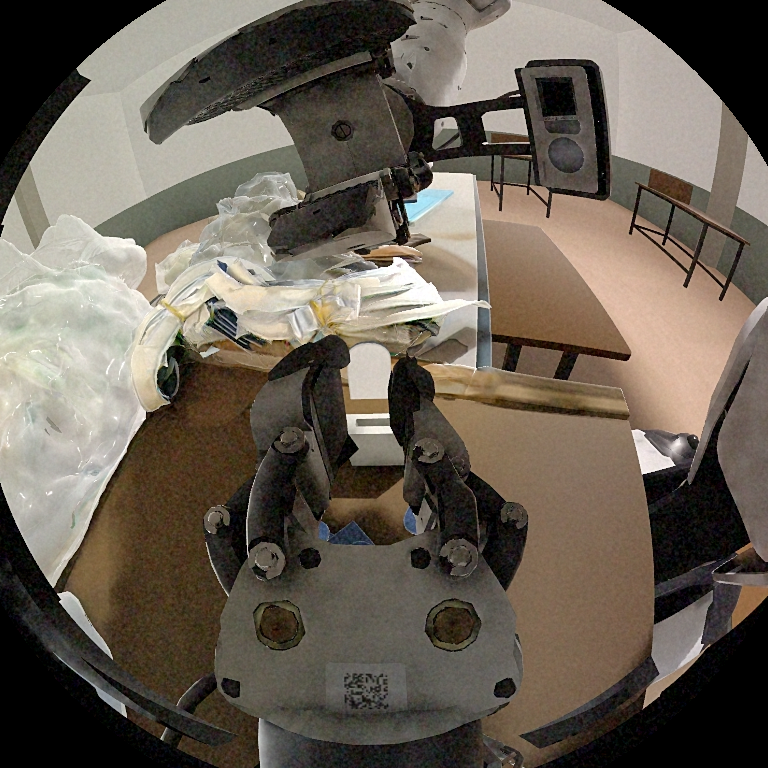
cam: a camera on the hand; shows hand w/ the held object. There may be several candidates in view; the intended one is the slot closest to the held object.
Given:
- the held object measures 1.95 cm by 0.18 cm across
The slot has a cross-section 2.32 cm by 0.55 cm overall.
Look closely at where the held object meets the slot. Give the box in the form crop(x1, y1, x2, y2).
crop(300, 320, 450, 470)
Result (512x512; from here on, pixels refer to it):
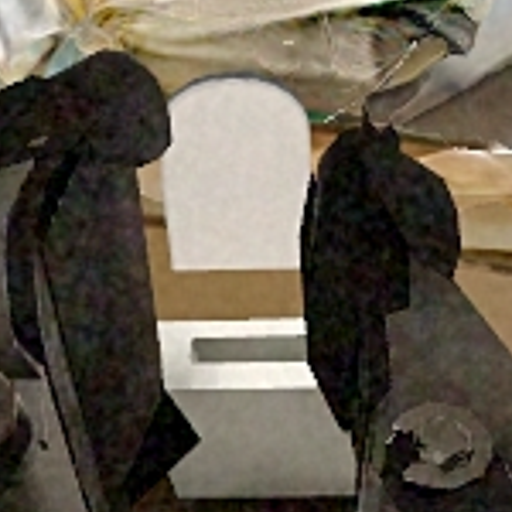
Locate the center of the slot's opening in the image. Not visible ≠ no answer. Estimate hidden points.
[259, 349]
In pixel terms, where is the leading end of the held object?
[241, 265]
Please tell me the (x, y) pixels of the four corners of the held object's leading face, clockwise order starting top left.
[172, 261], [310, 258], [311, 269], [172, 271]
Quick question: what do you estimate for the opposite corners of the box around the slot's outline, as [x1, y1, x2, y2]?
[188, 334, 329, 364]
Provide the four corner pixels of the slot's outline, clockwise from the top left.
[191, 337], [329, 334], [329, 361], [188, 364]
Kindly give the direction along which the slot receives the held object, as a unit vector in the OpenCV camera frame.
[0.09, 0.69, 0.72]
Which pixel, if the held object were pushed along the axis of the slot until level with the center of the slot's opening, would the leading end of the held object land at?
[263, 377]
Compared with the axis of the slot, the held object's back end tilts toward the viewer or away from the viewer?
toward
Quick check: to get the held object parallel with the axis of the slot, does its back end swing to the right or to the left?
left
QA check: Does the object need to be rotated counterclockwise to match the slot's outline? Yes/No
No
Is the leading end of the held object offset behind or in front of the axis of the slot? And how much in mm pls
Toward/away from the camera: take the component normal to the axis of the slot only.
in front, 6 mm
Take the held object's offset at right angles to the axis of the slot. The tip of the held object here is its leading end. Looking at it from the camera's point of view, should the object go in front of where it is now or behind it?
behind
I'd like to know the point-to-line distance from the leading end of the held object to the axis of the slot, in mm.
6 mm
